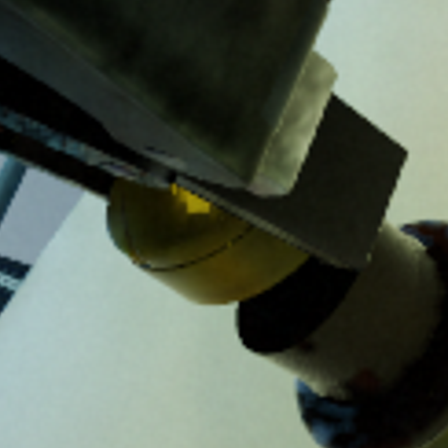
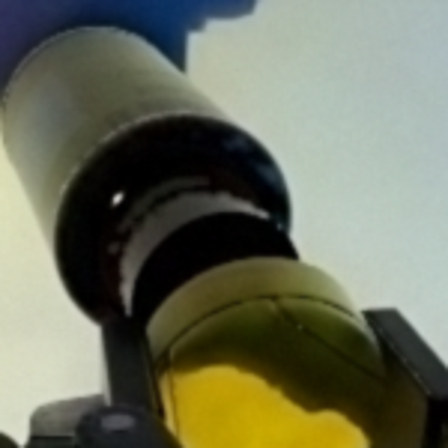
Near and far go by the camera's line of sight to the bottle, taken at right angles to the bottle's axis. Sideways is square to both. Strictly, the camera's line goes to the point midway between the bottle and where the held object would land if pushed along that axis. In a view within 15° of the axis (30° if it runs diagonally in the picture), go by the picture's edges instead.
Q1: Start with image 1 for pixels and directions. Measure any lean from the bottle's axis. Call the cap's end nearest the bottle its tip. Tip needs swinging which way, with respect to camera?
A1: Toward the camera.
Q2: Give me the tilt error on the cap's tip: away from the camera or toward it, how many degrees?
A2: Away from the camera, 8°
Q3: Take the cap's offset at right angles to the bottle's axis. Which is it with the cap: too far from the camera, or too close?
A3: Too far from the camera, 4 mm.
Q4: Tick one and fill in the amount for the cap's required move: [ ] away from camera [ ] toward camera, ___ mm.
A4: Toward camera, 4 mm
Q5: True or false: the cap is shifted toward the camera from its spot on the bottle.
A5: False
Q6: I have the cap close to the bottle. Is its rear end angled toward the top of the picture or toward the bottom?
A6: Top
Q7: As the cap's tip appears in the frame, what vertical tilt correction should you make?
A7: Tip tilted up
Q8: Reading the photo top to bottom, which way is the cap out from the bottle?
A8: Toward the top
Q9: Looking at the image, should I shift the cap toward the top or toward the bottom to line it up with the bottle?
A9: Shift it toward the bottom of the image.
